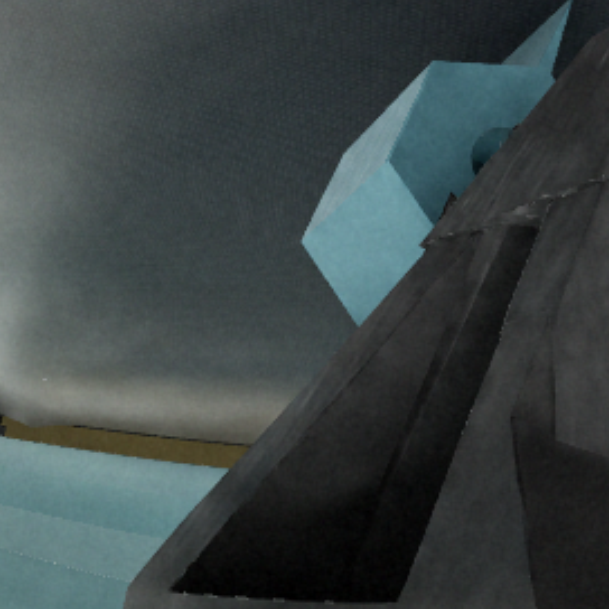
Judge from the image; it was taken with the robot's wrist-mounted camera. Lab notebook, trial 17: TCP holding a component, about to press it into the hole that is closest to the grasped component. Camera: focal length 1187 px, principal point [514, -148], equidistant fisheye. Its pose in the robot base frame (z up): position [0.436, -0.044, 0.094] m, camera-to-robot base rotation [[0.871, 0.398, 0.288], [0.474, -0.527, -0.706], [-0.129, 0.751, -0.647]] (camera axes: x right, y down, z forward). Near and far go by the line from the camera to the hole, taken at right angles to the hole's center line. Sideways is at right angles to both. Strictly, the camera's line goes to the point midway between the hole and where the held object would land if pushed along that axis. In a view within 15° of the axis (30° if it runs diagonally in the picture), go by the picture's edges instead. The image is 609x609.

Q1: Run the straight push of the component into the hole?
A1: Not yet. Tilt the component's back end 10° up in the image and 12° closer to the camera, pivoting on its leading end. Then slide it straight in.
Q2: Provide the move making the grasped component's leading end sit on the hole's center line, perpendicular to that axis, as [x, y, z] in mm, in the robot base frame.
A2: [0.3, 0.0, 0.0]
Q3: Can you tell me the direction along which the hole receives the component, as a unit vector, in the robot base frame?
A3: [0.04, -1.00, 0.00]
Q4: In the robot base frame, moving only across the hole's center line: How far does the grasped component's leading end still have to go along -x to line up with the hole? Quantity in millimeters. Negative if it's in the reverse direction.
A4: -0.3
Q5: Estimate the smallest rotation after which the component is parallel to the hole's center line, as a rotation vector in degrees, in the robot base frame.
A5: [3, 0, 15]
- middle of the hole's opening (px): [507, 163]
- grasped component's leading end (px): [514, 155]
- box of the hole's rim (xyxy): [471, 127, 542, 201]
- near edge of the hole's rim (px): [480, 184]
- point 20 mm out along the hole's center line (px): [584, 104]
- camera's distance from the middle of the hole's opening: 15.1 cm
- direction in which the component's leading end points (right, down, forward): [-0.66, 0.47, 0.59]
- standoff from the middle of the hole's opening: 2.7 mm
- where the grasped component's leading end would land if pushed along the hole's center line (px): [505, 162]
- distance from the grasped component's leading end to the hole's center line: 0.3 mm
